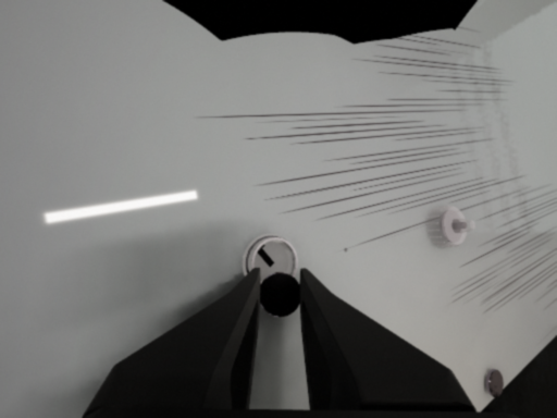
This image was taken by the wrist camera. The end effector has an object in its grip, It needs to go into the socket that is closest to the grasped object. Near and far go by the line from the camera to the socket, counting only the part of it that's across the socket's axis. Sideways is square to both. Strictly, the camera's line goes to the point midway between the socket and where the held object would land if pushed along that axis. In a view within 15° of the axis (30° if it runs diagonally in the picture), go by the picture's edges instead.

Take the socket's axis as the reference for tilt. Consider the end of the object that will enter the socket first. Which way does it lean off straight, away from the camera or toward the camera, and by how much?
Away from the camera, 25°
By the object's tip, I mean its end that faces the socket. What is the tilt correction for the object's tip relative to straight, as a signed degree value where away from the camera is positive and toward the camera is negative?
-25°
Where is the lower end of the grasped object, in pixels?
(280, 293)
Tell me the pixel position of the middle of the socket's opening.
(275, 263)
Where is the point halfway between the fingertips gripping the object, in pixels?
(280, 279)
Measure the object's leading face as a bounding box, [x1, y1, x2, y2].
[259, 271, 301, 315]
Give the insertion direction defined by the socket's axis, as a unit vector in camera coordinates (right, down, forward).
[-0.43, 0.12, 0.90]
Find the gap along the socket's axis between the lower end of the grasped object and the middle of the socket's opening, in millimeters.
4.6 mm
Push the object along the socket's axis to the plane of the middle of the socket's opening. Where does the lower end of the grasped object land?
(276, 291)
